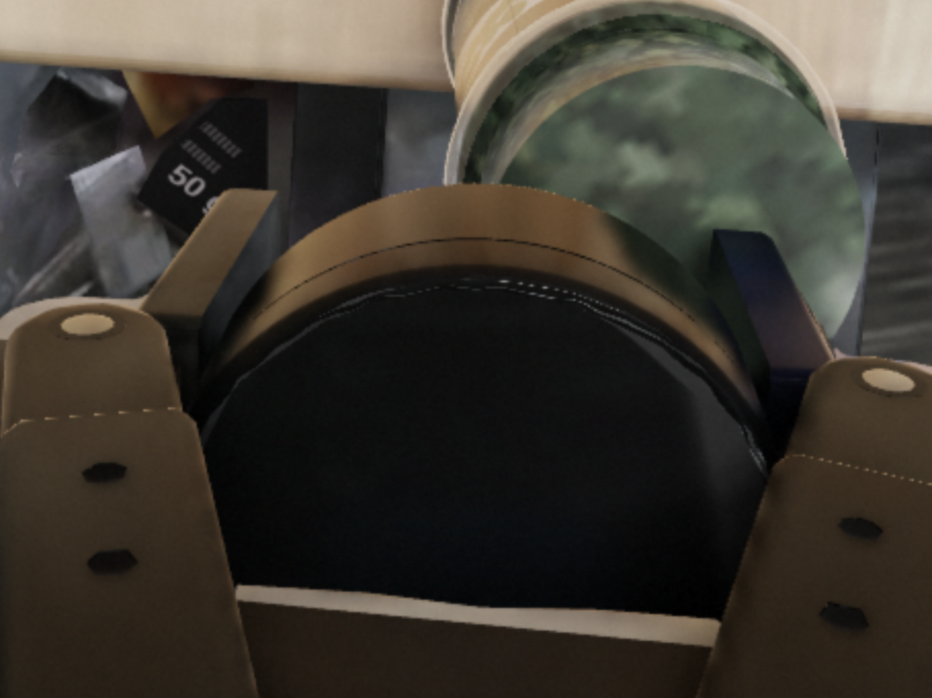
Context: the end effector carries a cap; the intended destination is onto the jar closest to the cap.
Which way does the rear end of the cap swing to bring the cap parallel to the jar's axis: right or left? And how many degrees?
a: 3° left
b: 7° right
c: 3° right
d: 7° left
c
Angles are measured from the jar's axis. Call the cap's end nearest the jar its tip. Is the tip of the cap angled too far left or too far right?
Too far right
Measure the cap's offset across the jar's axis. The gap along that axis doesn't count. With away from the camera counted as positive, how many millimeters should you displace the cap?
-2.3 mm
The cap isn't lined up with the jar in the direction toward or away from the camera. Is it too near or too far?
Too far
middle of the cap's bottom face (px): (478, 444)
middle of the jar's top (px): (675, 251)
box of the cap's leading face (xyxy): [201, 182, 753, 680]
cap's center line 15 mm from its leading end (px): (474, 539)
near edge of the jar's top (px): (634, 70)
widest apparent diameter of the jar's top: 385 px
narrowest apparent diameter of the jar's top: 354 px
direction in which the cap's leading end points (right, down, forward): [0.01, -0.26, 0.96]
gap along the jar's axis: 2.65 cm
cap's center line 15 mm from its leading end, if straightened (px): (484, 539)
